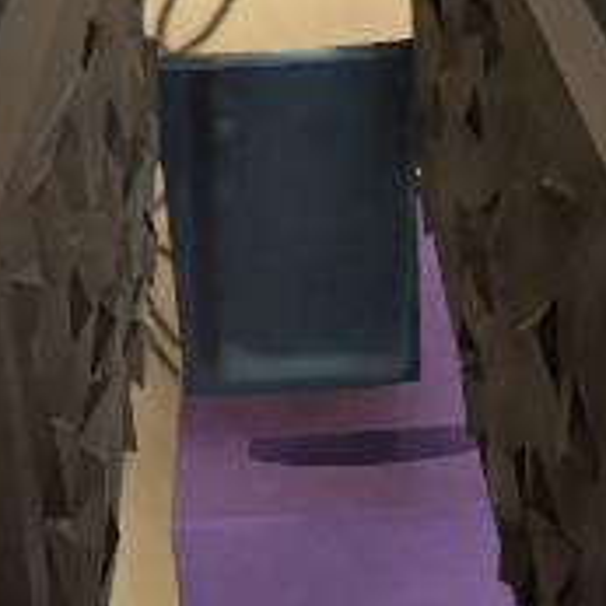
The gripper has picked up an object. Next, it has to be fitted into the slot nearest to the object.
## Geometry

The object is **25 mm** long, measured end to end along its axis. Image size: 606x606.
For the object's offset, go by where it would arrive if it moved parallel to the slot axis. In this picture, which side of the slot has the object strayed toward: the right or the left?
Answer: It has strayed toward the left.
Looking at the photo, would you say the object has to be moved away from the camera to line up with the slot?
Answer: Yes
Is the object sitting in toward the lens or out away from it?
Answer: in
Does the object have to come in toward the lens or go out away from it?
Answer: out
